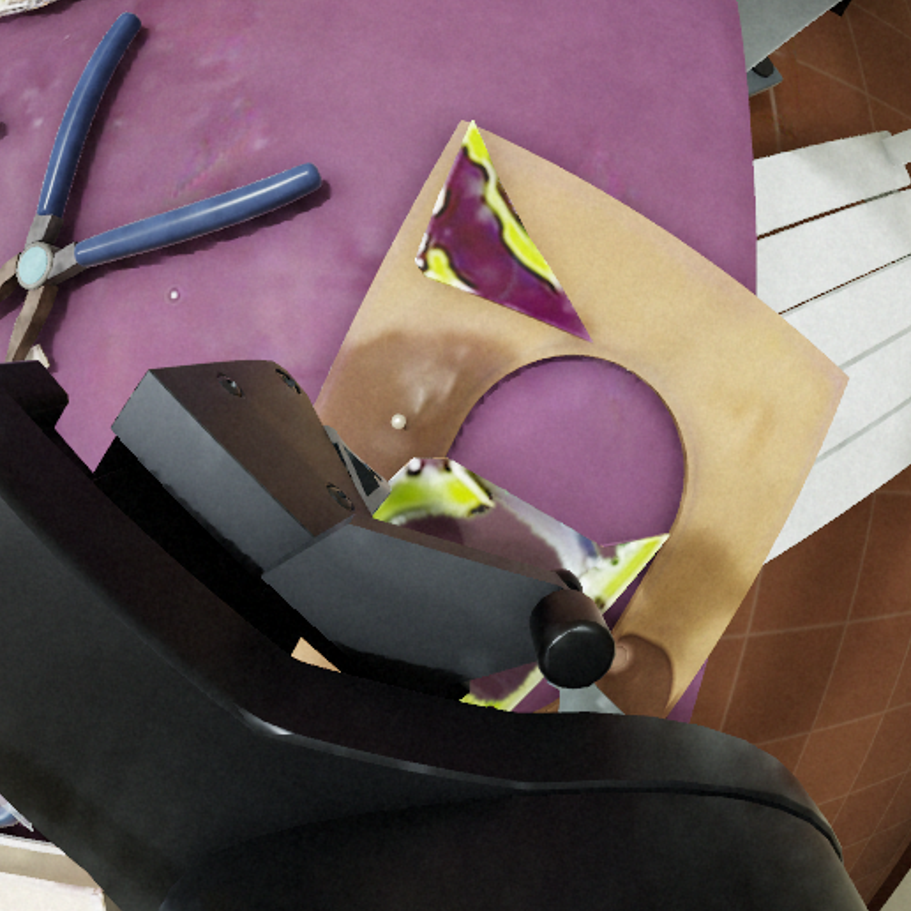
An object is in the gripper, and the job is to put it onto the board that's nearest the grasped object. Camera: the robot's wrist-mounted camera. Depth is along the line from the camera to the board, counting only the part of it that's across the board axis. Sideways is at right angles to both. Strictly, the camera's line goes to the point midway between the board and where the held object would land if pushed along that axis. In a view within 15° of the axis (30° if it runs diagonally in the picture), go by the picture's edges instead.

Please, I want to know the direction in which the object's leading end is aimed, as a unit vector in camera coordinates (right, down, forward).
[-0.14, -0.12, 0.98]

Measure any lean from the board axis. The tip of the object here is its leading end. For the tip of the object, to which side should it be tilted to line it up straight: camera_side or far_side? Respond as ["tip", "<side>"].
["tip", "camera_side"]

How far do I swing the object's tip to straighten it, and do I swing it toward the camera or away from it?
4.3°, toward the camera

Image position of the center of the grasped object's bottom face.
(458, 585)

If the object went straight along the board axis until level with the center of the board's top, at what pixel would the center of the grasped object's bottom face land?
(450, 548)

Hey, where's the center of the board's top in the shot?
(529, 571)

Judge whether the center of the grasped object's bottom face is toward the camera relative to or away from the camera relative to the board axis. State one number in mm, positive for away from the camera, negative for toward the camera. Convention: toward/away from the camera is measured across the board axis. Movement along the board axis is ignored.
-17.9

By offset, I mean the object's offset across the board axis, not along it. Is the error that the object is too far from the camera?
No
